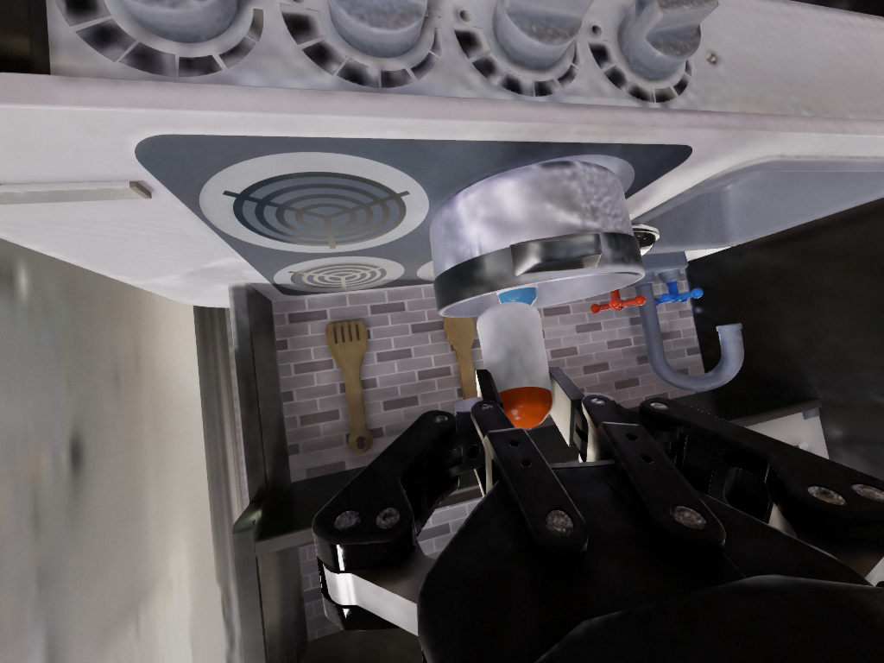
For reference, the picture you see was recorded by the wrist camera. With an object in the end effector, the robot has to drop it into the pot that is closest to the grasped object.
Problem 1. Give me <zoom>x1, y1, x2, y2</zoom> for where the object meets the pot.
<zoom>200, 0, 710, 510</zoom>
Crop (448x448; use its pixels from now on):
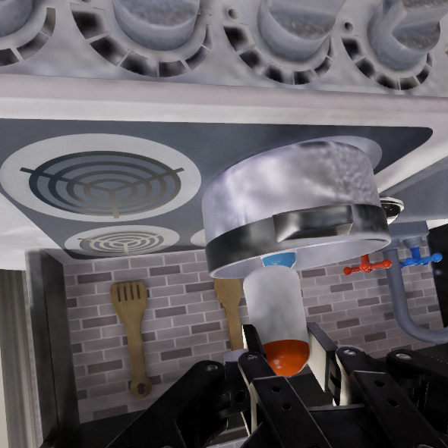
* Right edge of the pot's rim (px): [380, 248]
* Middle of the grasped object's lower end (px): [270, 278]
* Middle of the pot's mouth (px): [292, 263]
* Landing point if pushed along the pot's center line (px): [267, 261]
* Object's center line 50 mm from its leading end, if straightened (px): [283, 358]

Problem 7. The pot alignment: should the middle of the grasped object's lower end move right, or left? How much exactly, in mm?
Right, 16 mm

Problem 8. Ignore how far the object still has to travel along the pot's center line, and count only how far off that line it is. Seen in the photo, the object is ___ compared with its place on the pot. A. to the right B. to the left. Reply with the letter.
B
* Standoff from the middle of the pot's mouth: 11 mm

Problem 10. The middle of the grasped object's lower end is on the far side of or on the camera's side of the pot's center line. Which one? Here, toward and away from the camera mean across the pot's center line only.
Camera's side
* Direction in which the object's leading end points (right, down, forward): [-0.04, -0.86, 0.51]

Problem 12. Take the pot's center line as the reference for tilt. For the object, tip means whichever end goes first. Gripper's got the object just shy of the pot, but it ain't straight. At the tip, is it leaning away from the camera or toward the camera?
Away

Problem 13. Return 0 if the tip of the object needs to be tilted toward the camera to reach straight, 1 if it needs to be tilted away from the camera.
0
